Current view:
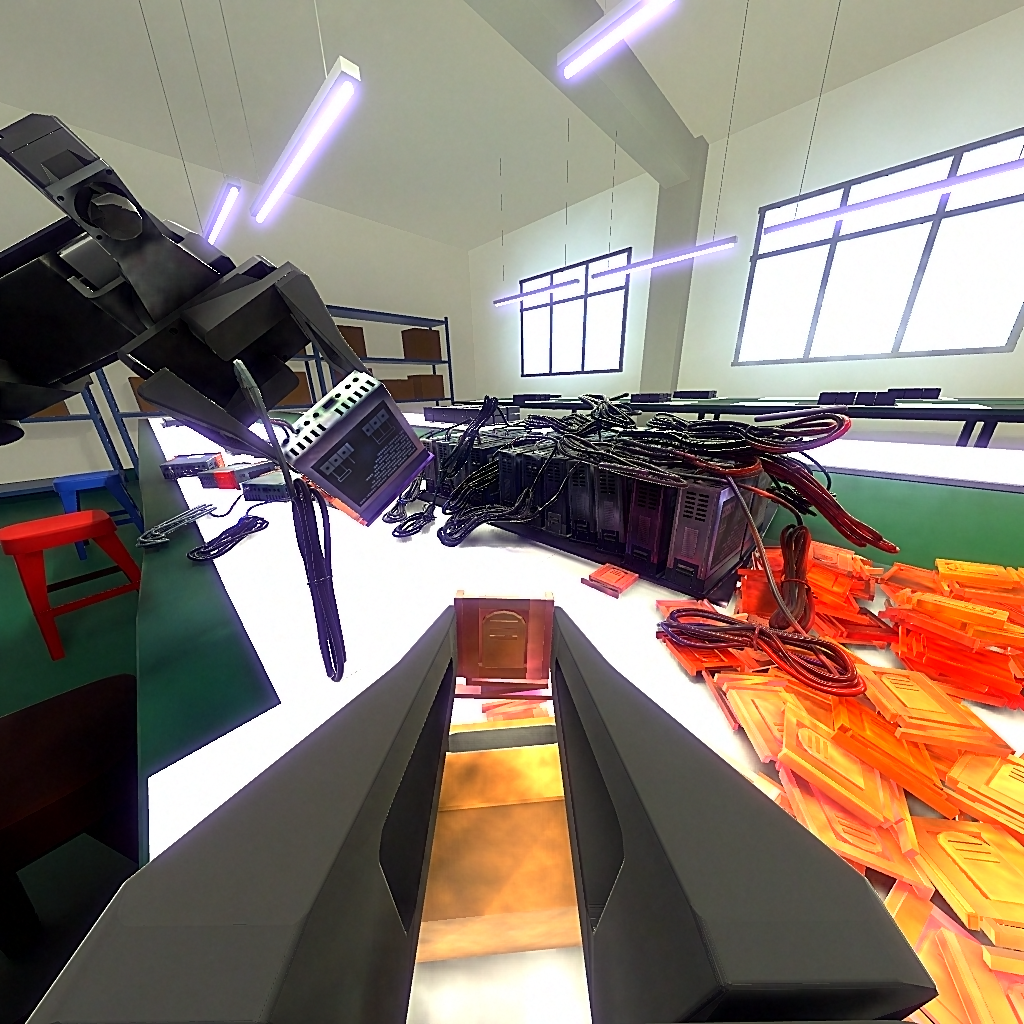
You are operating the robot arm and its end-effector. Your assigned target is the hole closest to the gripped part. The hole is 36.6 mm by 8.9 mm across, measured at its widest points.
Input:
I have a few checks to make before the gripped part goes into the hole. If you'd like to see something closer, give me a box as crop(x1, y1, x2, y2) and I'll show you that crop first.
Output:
crop(350, 540, 630, 820)
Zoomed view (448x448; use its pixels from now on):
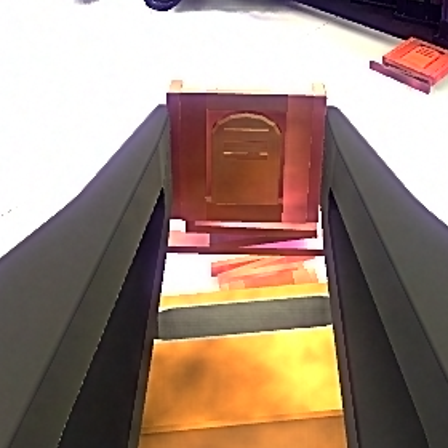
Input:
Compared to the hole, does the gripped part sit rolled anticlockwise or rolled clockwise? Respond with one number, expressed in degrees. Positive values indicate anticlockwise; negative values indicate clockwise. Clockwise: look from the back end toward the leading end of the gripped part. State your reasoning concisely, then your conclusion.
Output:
Across its leading end, its midline runs from (161, 245) to (324, 248)
Matched to the hole, that would run from (161, 248) to (324, 246)
So it's rolled about 2° clockwise
Final answer: -2
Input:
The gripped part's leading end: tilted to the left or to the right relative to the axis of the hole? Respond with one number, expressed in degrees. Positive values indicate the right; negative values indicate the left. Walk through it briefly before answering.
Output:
Leading end at (243, 247)
30 mm back along its center line: (246, 116)
If it were straight, that would be at (234, 100)
The difference has a component of 10.9 px to the right
At about 5.24 px/mm, that's 10.9 / 5.24 = 2.1 mm
Its back end leans asin(2.1 / 30) = 4° that way, so its leading end points to the left
Final answer: -4
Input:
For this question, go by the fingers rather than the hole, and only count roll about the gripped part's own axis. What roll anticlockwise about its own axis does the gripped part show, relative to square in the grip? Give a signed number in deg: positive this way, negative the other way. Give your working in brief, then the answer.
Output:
Across its leading end, its midline runs from (161, 245) to (324, 248)
Square in the fingers, that would run from (161, 246) to (324, 248)
So it's rolled about 1° clockwise
Final answer: -1
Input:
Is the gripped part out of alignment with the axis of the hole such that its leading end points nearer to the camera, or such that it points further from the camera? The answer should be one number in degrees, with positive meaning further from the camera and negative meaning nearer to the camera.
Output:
14
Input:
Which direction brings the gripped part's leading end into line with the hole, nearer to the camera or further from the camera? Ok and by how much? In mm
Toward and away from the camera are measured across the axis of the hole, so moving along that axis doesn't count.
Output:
Further, 0.2 mm
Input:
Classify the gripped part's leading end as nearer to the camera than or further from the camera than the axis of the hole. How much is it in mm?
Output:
Nearer, 0.2 mm
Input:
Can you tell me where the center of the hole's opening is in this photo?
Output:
(245, 316)
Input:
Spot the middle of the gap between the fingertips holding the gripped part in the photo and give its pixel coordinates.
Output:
(247, 129)
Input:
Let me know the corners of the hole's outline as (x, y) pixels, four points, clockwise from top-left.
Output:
(157, 309), (331, 294), (339, 325), (151, 341)
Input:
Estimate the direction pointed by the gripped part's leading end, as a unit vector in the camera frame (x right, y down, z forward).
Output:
[-0.03, 0.96, 0.29]
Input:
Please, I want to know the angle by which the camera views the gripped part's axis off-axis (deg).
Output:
45°
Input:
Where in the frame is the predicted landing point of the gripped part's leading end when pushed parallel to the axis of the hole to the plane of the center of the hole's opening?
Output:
(247, 317)
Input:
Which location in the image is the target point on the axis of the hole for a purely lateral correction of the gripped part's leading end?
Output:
(241, 246)
